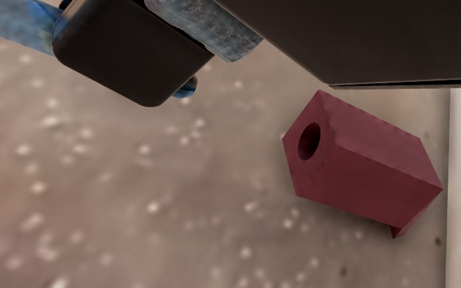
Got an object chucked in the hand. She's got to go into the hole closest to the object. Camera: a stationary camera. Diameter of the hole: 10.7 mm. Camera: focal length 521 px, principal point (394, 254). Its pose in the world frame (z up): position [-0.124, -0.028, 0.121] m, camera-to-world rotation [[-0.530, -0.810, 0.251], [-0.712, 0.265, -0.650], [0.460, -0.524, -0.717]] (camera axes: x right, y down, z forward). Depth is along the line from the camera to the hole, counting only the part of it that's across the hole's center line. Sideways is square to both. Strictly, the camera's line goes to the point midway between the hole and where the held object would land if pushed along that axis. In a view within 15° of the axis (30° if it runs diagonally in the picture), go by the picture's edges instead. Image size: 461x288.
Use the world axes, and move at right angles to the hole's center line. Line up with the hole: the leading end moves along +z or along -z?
-z
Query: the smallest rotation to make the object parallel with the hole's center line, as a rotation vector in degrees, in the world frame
[1, 0, 0]
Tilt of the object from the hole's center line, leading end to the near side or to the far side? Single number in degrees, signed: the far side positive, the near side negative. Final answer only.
-0.5
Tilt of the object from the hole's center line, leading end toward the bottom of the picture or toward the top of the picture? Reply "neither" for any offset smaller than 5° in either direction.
neither
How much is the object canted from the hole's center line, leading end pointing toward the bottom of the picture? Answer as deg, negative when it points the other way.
-1.1
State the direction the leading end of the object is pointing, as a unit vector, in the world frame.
[-0.37, -0.90, -0.22]
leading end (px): (193, 86)
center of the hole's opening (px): (308, 141)
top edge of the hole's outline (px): (315, 122)
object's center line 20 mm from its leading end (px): (95, 48)
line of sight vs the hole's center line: 61.1°
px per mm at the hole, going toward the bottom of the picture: 3.7
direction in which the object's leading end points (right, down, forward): [0.74, 0.18, 0.65]
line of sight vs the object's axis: 73.9°
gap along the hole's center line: 32.8 mm
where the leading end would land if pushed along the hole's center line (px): (312, 135)
